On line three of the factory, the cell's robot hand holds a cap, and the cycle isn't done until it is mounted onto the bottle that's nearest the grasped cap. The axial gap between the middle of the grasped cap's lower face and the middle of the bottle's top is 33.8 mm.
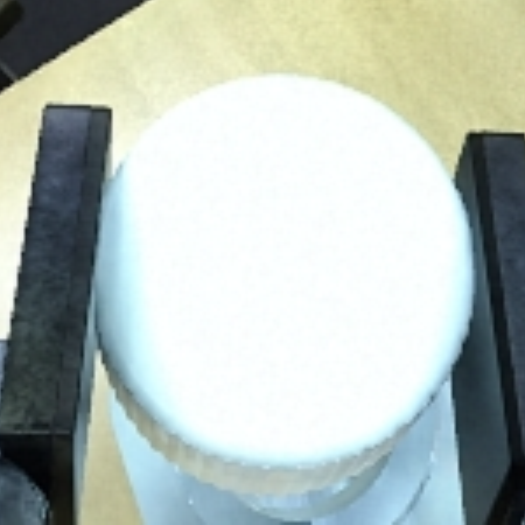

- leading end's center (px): (274, 301)
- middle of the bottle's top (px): (286, 393)
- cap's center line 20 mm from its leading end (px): (284, 255)
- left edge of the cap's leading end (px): (95, 299)
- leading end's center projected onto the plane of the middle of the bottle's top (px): (322, 369)
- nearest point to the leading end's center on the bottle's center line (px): (231, 328)
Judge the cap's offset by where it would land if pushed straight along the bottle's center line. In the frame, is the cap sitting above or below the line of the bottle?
Above
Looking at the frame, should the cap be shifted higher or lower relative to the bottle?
Lower
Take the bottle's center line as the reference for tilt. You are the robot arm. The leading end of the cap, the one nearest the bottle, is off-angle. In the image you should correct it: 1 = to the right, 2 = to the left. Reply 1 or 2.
1
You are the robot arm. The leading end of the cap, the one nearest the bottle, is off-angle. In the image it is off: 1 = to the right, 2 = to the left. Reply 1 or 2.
2
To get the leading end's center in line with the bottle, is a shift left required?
yes
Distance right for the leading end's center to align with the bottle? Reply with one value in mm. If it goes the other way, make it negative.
-4.9
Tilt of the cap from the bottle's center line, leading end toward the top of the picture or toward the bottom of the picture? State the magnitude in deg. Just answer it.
up, 2°
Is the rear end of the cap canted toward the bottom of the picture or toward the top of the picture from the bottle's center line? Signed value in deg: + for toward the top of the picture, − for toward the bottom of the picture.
-2
